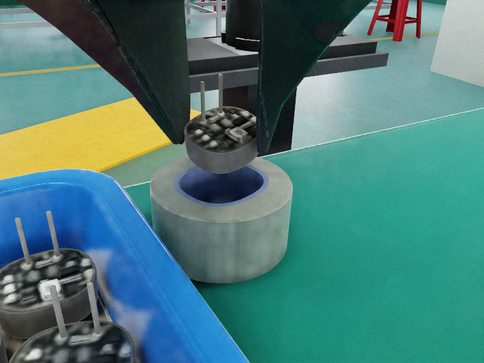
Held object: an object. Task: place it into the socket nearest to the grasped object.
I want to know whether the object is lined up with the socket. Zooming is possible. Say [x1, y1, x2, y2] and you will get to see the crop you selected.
[130, 10, 360, 240]
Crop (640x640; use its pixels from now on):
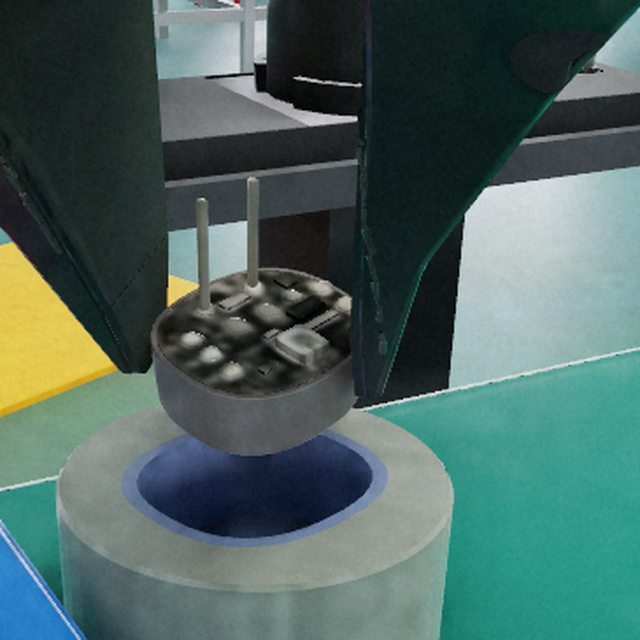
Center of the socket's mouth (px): (256, 476)
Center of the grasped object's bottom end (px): (261, 392)
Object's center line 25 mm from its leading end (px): (262, 227)
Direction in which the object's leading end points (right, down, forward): [-0.03, 0.73, 0.68]
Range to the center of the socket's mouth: 15.4 cm
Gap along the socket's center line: 6.1 mm
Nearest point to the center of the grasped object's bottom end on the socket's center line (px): (256, 433)
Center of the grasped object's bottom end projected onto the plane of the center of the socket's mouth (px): (260, 433)
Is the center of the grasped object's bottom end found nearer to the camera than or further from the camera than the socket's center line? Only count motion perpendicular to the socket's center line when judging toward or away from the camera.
Further
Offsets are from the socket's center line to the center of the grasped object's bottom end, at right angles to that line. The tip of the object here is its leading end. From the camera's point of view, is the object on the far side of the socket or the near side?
The far side
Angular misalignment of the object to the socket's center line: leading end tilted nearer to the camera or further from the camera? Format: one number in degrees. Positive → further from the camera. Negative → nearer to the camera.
14
